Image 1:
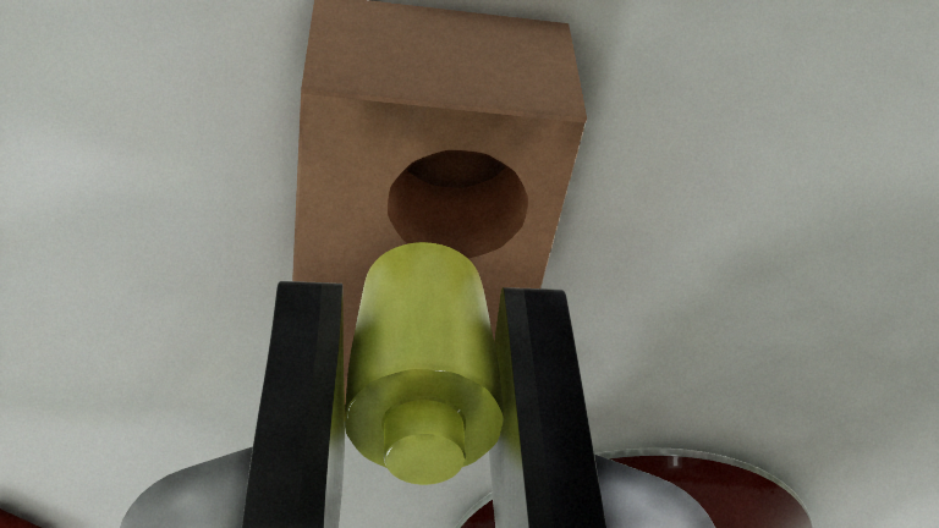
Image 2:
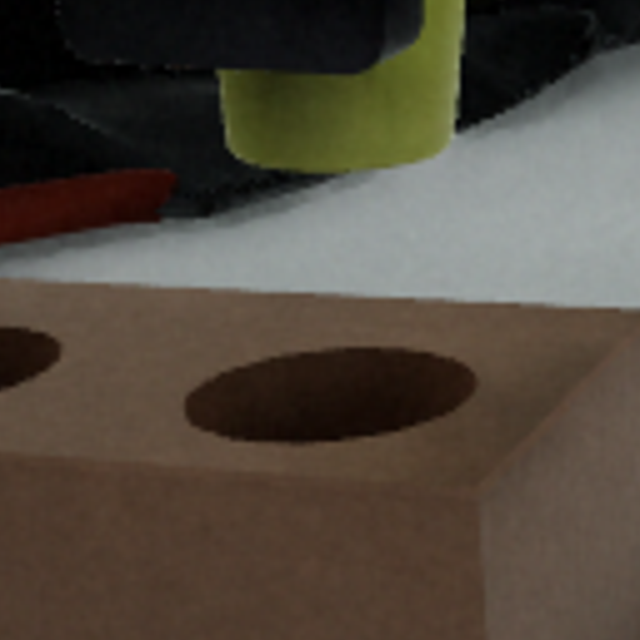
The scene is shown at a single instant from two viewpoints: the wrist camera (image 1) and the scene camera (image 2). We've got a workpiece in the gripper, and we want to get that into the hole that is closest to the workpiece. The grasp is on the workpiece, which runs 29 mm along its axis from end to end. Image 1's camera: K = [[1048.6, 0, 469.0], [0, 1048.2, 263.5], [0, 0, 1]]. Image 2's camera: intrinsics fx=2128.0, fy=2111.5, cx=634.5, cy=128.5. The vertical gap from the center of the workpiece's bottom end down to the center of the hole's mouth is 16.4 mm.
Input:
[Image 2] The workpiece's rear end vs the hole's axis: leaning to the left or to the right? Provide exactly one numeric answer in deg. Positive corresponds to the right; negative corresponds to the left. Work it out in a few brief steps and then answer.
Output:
Leading end at (340, 148)
10 mm back along its center line: (338, 8)
If it were straight, that would be at (329, 7)
The difference has a component of 8.2 px to the right
At about 14.64 px/mm, that's 8.2 / 14.64 = 0.6 mm
Its rear end leans asin(0.6 / 10) = 3° that way, so its leading end points to the left
Answer: 3

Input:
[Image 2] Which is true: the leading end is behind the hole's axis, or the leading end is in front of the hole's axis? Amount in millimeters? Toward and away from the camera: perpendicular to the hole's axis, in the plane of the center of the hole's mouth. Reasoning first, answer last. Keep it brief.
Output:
Image 2: leading end at (340, 148), hole at (331, 392)
Image 1: leading end at (422, 286), hole at (457, 206)
Let g be the gap along the axis, d the offset away from image 2's camera, and s the offset to the right in image 2
s ≈ 1.9 mm
In image 2 it looks 17.0 mm out along the axis: 0.95 g + 0.32 d = 17.0
In image 1 it looks -4.9 mm across the axis (right is positive): -0.96 d - 0.29 s = -4.9
Solving: g = 16.4 mm, d = 4.5 mm
Answer: Behind, 4.5 mm

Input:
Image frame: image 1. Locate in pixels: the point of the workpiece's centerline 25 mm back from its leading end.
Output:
(424, 433)

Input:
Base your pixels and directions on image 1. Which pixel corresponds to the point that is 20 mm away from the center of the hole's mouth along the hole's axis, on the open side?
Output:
(461, 307)

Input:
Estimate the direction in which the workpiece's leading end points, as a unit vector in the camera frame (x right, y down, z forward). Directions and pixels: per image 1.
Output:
[-0.04, -0.64, 0.77]

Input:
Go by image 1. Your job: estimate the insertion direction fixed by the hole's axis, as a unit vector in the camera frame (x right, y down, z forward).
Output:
[-0.03, -0.69, 0.73]

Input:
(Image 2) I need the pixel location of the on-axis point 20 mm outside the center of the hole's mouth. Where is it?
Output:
(309, 112)

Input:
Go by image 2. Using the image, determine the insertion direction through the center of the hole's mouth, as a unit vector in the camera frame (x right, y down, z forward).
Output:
[0.05, 0.98, 0.21]

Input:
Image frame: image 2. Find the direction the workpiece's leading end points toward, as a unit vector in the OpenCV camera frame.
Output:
[-0.01, 0.97, 0.23]

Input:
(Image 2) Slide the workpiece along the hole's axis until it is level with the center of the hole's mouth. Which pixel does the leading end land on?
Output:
(357, 369)

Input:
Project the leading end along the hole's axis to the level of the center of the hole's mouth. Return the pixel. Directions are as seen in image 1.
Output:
(422, 205)

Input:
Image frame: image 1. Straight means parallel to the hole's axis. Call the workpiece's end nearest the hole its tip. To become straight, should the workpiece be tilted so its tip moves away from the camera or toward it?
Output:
It should be tilted so its tip moves toward the camera.
